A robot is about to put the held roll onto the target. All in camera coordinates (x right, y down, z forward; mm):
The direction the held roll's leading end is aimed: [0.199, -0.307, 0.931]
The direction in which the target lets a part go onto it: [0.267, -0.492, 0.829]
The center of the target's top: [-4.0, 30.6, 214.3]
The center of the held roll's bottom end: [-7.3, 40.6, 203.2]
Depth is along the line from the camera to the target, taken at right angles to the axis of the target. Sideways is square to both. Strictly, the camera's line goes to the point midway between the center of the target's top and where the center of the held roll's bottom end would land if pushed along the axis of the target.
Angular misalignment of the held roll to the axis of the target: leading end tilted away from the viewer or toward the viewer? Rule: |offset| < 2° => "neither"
away

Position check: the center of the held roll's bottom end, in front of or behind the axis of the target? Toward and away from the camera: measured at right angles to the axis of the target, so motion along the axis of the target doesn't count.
behind

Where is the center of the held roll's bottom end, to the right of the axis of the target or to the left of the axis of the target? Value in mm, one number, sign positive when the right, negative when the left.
1.8
